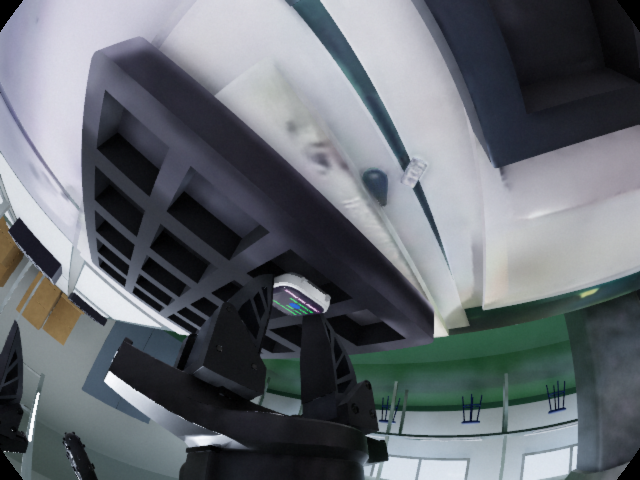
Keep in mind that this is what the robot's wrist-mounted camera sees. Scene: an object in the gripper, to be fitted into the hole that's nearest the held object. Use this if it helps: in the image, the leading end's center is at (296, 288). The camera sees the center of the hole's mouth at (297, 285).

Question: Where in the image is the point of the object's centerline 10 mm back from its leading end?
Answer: (290, 301)

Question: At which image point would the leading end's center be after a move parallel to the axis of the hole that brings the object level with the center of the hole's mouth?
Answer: (297, 283)

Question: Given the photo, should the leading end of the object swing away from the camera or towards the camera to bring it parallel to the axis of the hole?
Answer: Away

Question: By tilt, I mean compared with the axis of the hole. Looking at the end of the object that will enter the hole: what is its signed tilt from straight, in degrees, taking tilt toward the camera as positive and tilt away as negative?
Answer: 5.0°

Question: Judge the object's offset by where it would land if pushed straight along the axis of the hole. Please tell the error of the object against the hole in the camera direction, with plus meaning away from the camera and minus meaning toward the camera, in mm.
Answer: -3.5 mm

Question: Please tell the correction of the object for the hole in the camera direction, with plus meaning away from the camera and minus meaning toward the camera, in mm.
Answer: +3.5 mm

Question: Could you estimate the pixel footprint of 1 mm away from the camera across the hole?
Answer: 0.7

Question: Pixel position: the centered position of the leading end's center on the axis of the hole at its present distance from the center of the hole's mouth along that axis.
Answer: (295, 290)

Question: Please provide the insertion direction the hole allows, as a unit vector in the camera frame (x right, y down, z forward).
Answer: [0.25, -0.72, 0.65]

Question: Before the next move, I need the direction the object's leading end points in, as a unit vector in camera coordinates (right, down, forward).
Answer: [0.31, -0.75, 0.58]

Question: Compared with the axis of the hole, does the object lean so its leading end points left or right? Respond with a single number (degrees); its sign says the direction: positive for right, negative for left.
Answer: 2.5

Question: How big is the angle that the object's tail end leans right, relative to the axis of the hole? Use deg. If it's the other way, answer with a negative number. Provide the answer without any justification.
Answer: -2.5

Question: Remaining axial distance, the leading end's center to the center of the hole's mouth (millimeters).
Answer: 3.9 mm

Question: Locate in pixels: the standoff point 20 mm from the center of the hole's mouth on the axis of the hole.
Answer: (288, 311)

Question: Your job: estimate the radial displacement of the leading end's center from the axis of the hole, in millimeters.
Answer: 3.5 mm
